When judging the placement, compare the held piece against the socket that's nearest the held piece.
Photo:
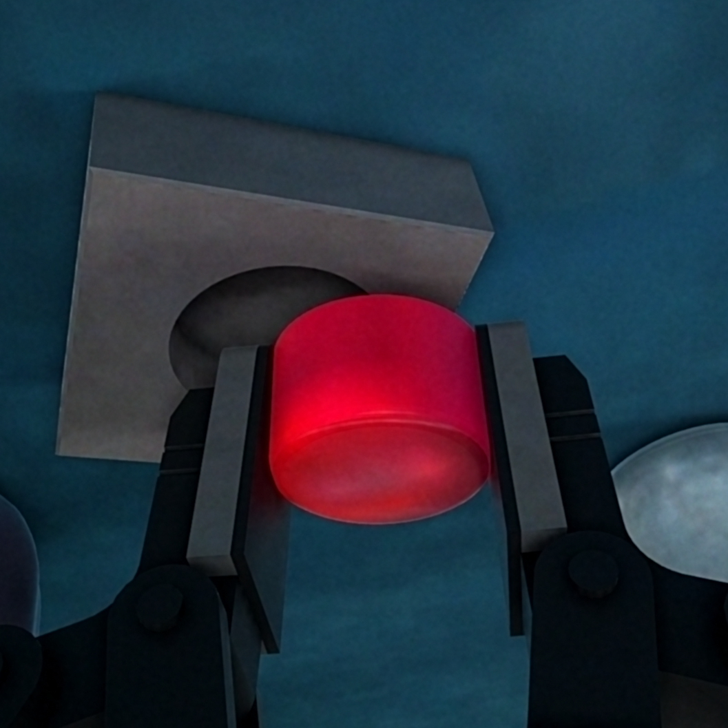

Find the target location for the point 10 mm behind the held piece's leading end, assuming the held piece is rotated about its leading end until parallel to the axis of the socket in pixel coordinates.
[388, 414]
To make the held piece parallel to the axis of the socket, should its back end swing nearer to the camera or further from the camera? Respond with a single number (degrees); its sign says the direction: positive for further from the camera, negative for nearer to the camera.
-7
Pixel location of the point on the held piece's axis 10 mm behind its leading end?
[379, 420]
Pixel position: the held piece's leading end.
[377, 361]
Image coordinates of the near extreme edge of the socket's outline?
[263, 267]
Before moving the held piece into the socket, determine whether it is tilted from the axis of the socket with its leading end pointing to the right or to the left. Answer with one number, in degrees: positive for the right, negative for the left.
7
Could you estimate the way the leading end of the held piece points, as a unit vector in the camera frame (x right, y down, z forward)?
[-0.02, -0.82, 0.58]
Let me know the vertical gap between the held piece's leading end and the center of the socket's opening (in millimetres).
4.5 mm
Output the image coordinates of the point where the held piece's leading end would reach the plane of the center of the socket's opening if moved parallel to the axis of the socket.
[373, 339]
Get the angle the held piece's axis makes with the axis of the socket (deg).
10°
